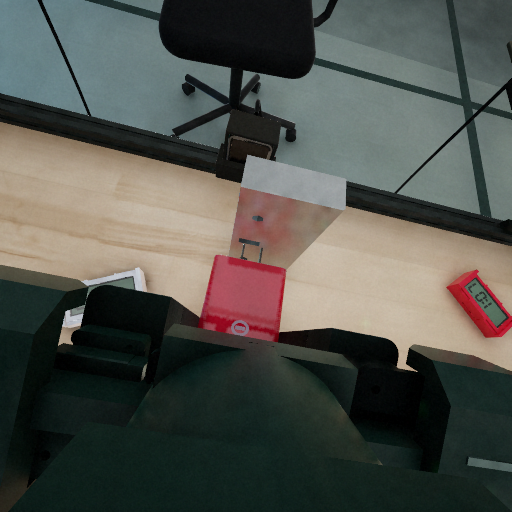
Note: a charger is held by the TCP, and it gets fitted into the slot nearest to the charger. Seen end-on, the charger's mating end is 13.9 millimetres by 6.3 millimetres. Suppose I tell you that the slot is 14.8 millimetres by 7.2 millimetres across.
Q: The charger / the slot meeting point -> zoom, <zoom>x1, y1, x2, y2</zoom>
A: <zoom>180, 230, 280, 330</zoom>
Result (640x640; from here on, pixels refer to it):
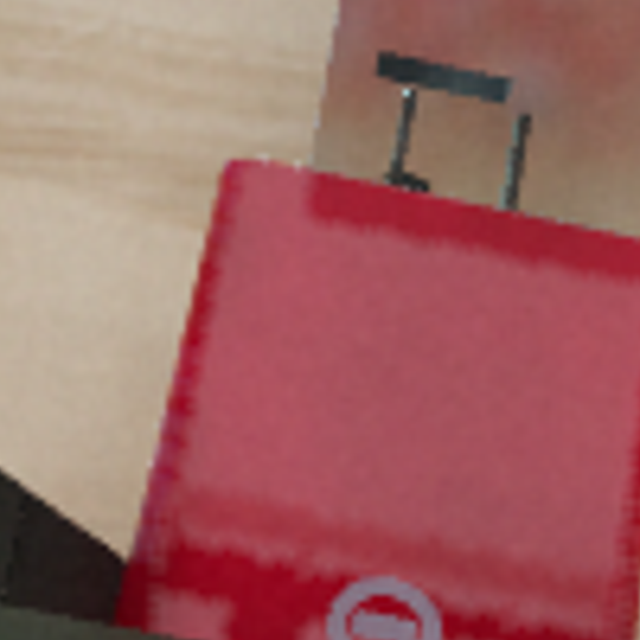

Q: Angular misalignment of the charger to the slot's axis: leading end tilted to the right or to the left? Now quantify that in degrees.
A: 0°

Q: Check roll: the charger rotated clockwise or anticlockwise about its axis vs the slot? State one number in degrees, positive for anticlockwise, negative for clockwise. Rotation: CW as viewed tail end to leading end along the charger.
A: 0

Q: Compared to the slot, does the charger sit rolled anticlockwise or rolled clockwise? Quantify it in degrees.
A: 0°

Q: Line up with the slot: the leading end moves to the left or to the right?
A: Left

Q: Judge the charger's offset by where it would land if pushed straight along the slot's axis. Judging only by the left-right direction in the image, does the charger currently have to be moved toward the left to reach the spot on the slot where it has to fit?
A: Yes

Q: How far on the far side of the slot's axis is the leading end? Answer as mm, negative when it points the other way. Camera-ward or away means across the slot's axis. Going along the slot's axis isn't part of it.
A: 6.1

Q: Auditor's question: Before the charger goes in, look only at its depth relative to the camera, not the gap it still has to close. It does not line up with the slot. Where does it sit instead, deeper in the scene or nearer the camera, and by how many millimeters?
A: Deeper in the scene, 6.1 mm

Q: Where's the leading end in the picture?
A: [466, 108]

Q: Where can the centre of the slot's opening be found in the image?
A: [443, 78]

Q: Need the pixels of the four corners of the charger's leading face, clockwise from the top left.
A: [408, 83], [532, 110], [522, 131], [402, 106]

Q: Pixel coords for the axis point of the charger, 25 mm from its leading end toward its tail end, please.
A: [428, 320]

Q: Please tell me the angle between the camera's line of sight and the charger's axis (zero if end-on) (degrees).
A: 65

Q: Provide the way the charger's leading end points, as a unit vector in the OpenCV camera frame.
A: [0.16, -0.91, 0.39]

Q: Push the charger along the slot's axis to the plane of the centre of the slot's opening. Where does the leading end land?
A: [467, 104]

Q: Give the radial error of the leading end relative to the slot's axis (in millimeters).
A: 6.8
